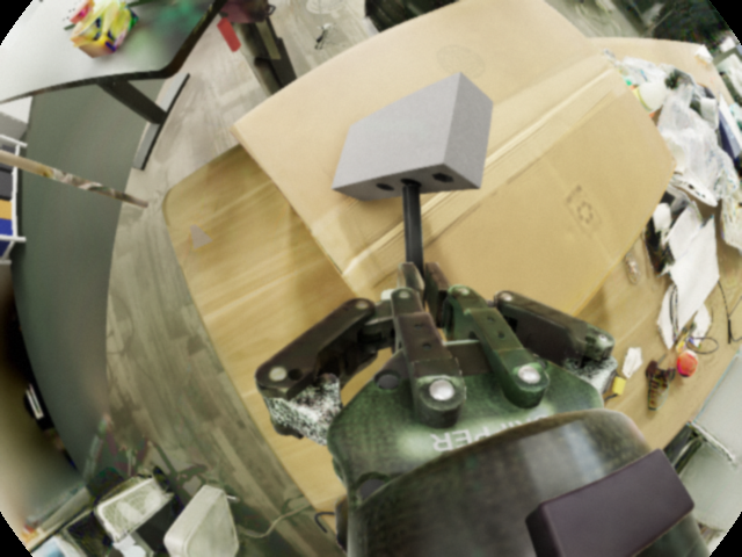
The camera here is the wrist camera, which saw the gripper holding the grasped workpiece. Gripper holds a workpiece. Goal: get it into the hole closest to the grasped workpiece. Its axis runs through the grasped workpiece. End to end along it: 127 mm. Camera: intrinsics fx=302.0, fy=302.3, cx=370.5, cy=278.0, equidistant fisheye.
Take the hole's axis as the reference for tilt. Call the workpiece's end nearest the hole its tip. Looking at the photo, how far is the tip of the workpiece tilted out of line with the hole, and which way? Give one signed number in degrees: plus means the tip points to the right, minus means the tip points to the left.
-17°
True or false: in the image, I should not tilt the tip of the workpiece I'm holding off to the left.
True
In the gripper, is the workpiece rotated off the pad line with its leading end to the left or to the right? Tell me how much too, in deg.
0 degrees
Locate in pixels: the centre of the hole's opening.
(410, 182)
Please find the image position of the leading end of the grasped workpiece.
(410, 185)
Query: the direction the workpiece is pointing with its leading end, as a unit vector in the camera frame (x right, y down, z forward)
[-0.04, -1.00, 0.00]
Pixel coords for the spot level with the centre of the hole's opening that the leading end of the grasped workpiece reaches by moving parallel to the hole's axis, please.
(410, 183)
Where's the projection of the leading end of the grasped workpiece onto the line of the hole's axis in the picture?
(410, 184)
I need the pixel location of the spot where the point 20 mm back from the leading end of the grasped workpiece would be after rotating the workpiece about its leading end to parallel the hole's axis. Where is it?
(402, 217)
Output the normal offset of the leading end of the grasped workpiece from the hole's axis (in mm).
2.2
